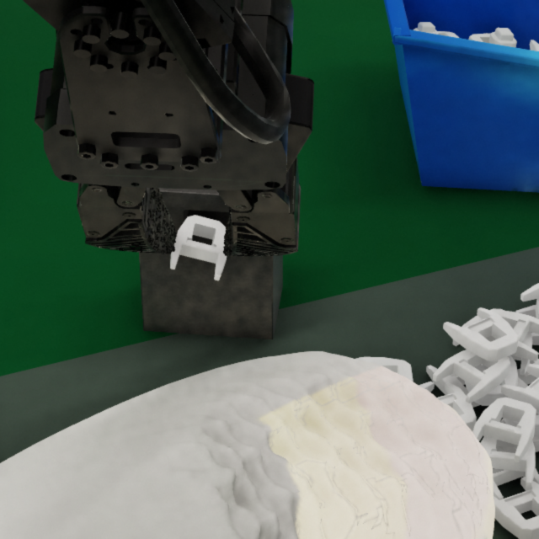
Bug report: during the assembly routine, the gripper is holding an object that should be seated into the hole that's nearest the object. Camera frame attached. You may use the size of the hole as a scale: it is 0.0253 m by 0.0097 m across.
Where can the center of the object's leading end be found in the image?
(205, 222)
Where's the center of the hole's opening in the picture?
(212, 220)
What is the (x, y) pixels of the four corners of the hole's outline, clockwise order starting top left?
(183, 209), (240, 213), (241, 231), (183, 228)
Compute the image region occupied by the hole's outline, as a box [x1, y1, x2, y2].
[183, 209, 241, 231]
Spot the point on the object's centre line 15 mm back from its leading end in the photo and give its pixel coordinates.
(200, 246)
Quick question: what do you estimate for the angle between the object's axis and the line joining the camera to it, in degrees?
42
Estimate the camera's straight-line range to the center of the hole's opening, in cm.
70.4 cm
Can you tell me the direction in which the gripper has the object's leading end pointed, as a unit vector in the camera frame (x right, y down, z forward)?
[0.11, -0.67, 0.73]
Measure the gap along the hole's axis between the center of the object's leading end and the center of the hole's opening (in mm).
7.8
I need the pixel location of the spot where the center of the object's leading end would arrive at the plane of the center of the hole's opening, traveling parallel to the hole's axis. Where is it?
(208, 213)
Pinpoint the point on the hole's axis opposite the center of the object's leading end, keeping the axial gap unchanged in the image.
(209, 230)
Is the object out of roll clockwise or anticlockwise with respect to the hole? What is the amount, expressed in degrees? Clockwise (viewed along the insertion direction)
15° clockwise
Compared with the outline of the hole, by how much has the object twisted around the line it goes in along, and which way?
Clockwise, 15°.
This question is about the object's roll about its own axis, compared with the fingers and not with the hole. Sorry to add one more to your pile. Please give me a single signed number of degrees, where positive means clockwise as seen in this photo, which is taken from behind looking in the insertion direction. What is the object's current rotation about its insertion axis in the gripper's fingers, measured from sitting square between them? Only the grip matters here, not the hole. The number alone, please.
14
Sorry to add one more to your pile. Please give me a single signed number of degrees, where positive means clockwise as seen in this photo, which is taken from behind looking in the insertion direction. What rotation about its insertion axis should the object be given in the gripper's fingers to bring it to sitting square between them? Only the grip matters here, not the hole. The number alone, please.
-14
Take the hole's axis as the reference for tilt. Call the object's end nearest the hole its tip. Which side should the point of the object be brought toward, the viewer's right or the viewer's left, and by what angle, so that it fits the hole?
The viewer's right, 2°
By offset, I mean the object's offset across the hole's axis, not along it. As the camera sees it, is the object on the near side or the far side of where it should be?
the near side
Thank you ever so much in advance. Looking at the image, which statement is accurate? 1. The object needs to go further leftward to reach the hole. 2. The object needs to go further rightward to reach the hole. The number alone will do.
2
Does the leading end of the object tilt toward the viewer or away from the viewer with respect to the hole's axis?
toward
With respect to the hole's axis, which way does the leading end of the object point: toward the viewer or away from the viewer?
toward
